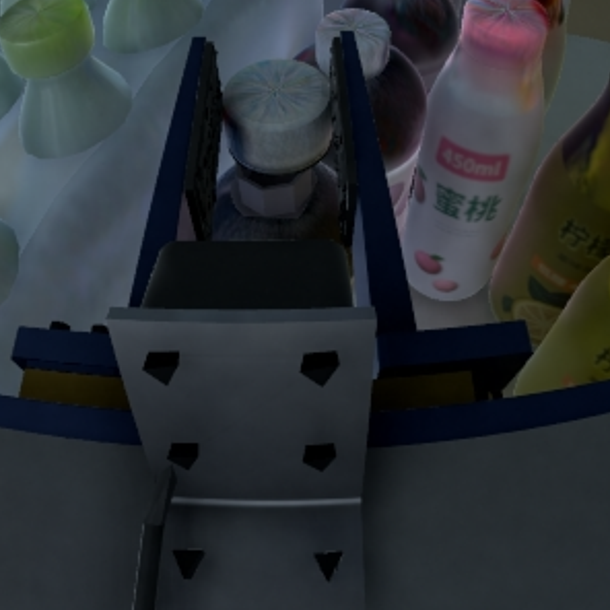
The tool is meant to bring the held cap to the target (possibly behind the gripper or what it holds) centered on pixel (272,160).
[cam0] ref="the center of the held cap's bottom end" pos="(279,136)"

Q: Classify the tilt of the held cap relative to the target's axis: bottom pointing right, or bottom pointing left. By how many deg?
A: 0°
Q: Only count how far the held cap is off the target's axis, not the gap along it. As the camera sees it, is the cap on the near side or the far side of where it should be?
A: the near side
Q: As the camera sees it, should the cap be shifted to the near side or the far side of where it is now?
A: the far side
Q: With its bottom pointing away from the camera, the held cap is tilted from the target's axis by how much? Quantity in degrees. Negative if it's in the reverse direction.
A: 0
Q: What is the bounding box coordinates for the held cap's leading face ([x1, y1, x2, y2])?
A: [227, 100, 332, 176]
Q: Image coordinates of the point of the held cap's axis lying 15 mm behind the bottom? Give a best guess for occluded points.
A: (276,99)
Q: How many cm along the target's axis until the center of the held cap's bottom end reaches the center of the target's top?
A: 2.18 cm
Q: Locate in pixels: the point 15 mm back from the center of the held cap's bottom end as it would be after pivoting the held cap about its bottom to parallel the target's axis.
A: (276,99)
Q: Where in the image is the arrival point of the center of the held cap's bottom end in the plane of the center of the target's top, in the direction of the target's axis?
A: (283,181)
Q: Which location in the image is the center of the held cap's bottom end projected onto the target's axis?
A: (267,114)
